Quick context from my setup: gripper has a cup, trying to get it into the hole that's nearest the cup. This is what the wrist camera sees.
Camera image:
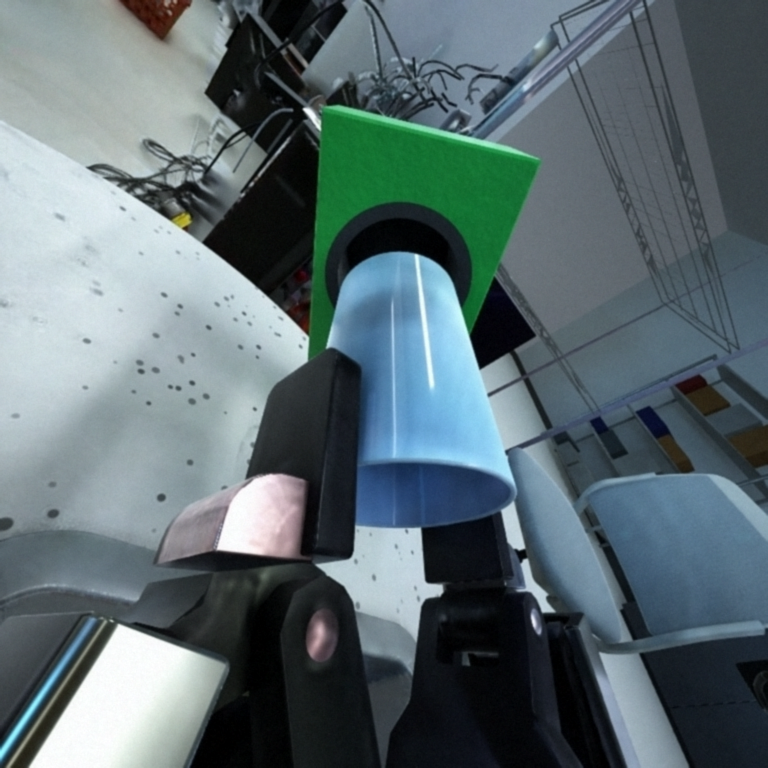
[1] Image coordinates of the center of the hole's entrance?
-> (397, 282)
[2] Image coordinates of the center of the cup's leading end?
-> (396, 301)
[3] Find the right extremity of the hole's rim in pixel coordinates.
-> (458, 280)
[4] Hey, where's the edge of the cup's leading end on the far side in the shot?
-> (397, 340)
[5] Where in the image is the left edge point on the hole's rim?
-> (338, 285)
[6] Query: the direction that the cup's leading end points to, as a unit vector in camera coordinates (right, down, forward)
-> [0.00, -0.82, 0.58]
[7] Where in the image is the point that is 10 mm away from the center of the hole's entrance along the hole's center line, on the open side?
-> (398, 294)
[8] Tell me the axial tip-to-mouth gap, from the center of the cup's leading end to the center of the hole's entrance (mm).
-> 16.4 mm
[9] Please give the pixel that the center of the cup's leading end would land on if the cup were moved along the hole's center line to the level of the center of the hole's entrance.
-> (396, 281)
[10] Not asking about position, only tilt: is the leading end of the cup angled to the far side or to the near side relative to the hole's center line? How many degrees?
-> near side, 14.9°
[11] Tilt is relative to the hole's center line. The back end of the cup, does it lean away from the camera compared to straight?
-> Yes
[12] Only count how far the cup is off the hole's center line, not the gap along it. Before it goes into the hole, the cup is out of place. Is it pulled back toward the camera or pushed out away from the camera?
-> Pulled back
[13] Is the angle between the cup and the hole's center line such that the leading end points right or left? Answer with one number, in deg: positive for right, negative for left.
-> -0.1
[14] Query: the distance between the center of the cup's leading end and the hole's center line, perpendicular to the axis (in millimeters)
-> 0.9 mm
